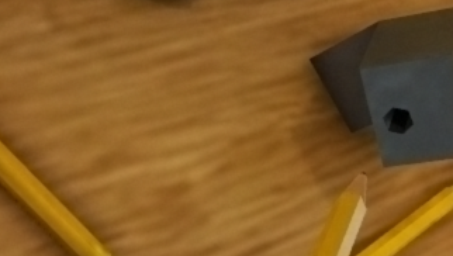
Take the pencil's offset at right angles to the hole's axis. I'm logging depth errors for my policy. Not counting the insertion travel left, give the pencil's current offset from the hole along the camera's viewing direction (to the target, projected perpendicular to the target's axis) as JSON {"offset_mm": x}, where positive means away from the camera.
{"offset_mm": -3}
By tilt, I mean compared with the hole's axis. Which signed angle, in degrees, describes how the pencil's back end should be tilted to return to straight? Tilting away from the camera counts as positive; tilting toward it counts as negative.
-2°
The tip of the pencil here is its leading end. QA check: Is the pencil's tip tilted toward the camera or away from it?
The tip is tilted 2° toward the camera.
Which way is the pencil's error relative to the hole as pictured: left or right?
Left
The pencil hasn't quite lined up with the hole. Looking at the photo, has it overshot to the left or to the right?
It has overshot to the left.
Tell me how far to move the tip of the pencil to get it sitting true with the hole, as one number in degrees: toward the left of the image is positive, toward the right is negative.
2°
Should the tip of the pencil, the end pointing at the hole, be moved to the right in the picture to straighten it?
No
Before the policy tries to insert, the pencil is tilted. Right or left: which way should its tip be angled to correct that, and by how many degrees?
Left, 2 degrees
